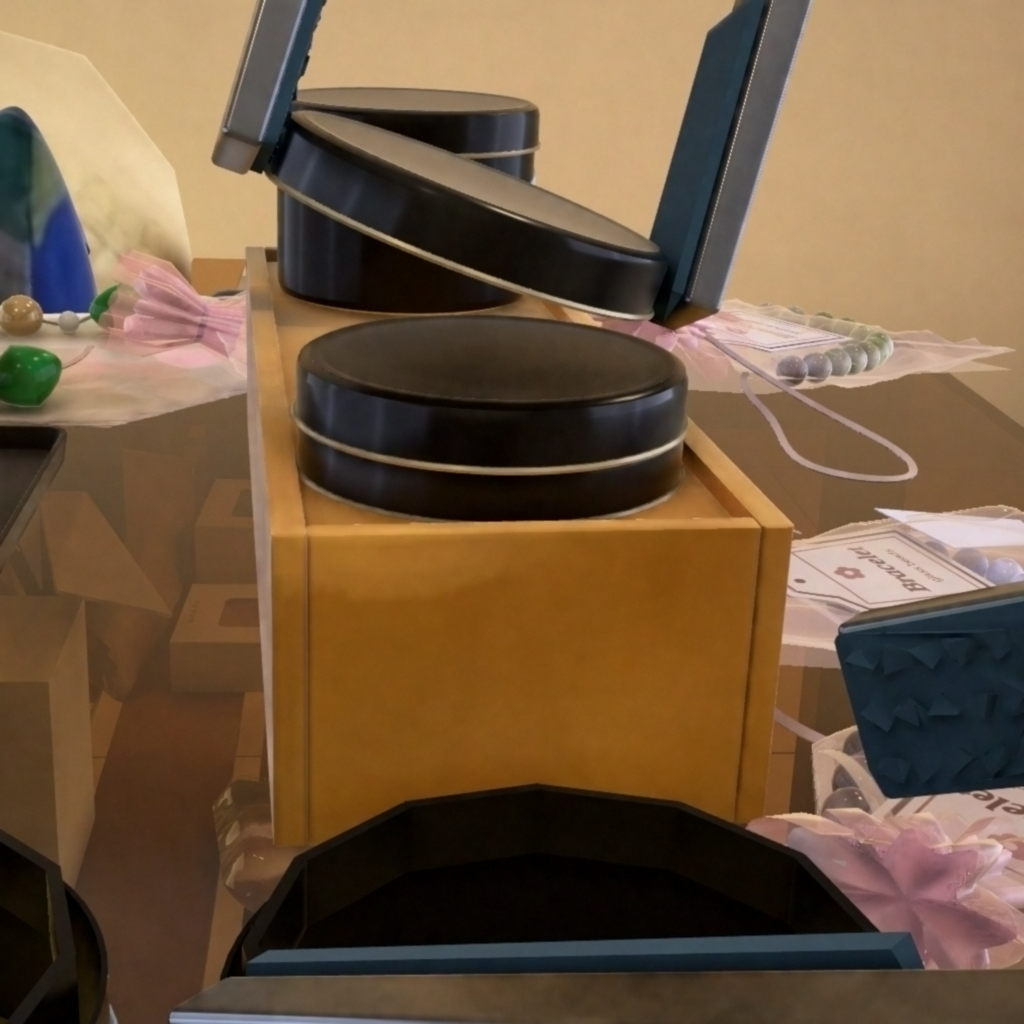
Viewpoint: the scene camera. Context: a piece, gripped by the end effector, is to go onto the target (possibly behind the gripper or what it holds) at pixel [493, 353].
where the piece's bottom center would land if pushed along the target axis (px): [457, 354]
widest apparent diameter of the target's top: 390 px
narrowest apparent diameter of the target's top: 91 px
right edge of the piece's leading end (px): [651, 313]
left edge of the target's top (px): [297, 346]
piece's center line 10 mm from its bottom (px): [482, 183]
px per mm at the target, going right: 6.0
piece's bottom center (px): [460, 241]
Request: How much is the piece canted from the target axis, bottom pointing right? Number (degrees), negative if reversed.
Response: -18
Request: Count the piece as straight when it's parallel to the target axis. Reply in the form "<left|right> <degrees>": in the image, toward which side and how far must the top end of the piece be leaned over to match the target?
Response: left 18
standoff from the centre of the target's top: 19 mm
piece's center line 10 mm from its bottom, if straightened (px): [462, 179]
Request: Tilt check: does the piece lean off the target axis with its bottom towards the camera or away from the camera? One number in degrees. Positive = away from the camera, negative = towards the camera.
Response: -2
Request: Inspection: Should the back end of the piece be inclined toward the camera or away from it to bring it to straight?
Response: The back end should be inclined 2° toward the camera.
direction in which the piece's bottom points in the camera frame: [-0.35, 0.90, 0.26]
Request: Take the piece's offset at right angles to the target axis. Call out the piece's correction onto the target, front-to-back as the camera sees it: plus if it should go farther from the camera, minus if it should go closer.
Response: +1 mm
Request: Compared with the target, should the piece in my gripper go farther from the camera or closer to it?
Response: It should go farther from the camera.
